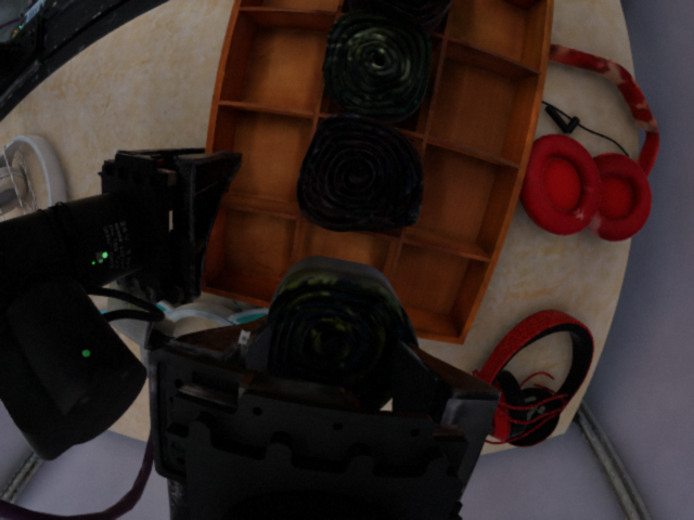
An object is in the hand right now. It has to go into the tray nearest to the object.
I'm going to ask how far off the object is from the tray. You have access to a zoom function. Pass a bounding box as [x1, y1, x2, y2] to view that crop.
[190, 190, 490, 490]
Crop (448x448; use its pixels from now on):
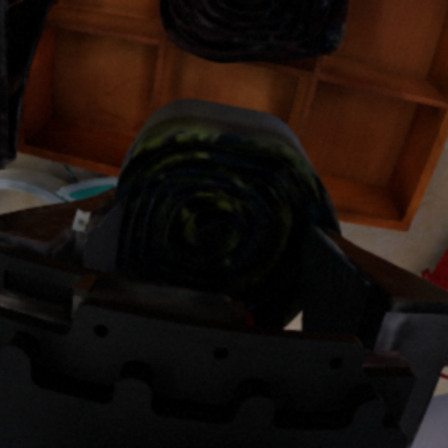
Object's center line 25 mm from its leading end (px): [216, 208]
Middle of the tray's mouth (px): [225, 129]
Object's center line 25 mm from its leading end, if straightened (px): [211, 217]
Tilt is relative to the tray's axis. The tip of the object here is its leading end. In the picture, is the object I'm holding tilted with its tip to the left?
Yes
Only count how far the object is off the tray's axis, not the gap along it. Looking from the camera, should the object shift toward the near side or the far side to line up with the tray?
Near side
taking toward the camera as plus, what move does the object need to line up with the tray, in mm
+5 mm
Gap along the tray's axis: 53 mm
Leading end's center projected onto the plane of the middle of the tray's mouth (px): [225, 137]
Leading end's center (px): [216, 186]
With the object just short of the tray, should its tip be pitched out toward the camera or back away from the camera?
Out toward the camera
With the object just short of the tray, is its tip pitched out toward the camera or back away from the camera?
Back away from the camera
